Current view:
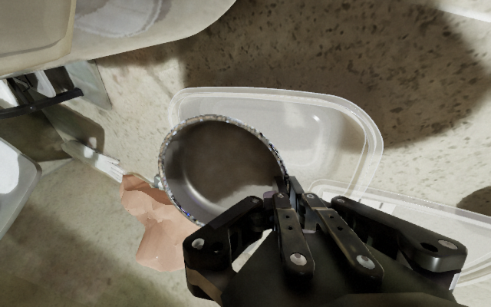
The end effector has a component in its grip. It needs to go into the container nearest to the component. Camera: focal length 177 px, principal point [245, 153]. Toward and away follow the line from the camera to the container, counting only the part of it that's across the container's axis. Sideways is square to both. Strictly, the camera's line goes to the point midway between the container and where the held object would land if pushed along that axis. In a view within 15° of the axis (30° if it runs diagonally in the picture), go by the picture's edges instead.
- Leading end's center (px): [228, 171]
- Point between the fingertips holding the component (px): [283, 185]
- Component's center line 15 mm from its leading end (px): [223, 178]
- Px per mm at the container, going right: 0.8
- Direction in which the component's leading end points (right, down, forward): [0.25, -0.38, 0.89]
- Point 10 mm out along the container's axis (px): [248, 162]
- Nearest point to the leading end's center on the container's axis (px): [240, 175]
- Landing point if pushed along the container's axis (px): [240, 153]
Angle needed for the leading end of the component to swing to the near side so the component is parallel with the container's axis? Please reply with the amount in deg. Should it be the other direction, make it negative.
19
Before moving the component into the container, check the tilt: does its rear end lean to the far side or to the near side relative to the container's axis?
Near side
